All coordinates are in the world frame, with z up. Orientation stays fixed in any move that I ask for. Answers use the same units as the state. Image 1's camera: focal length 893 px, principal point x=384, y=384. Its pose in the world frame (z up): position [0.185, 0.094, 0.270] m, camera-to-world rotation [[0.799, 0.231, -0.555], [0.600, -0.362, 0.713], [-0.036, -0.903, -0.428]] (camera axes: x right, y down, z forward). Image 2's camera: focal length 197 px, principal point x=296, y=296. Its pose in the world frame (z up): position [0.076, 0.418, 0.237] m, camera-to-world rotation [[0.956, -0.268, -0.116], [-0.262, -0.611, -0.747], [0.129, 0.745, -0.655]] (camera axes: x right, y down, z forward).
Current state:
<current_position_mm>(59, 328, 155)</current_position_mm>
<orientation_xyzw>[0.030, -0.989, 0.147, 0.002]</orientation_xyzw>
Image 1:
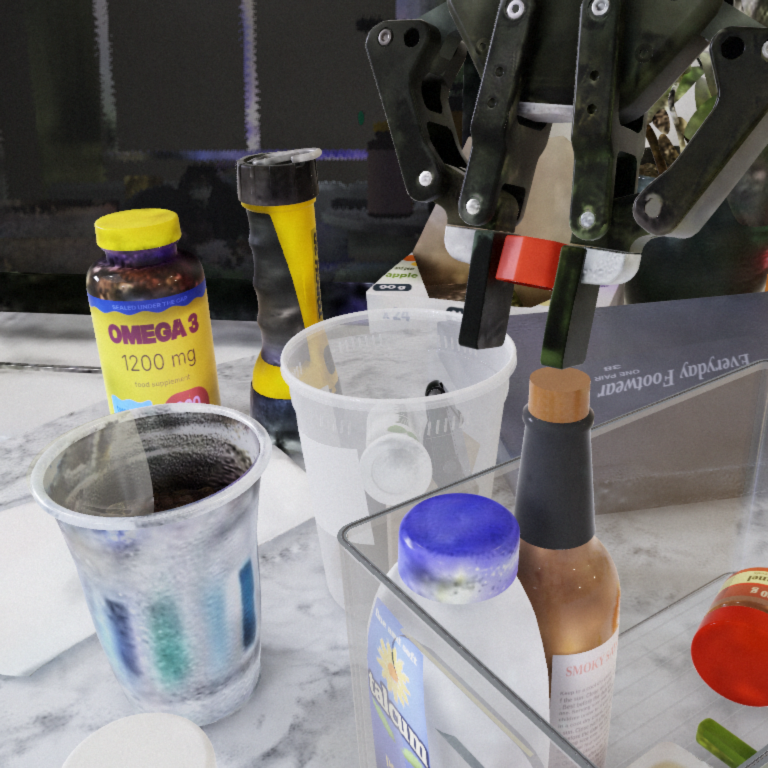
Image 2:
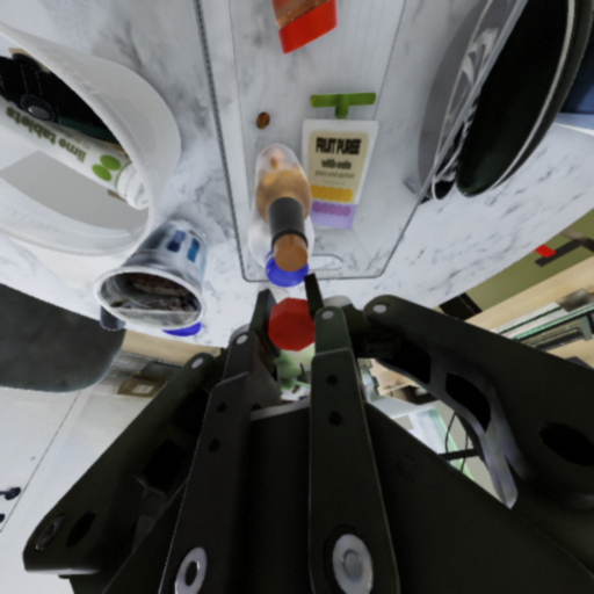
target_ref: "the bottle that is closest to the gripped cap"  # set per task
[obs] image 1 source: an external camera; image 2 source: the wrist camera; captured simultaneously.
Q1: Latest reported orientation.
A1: [0.030, -0.989, 0.147, 0.002]
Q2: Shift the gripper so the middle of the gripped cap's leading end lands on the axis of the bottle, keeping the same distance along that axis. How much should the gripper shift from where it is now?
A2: (6, 10, 0)
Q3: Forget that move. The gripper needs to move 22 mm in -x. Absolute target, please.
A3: (37, 328, 155)
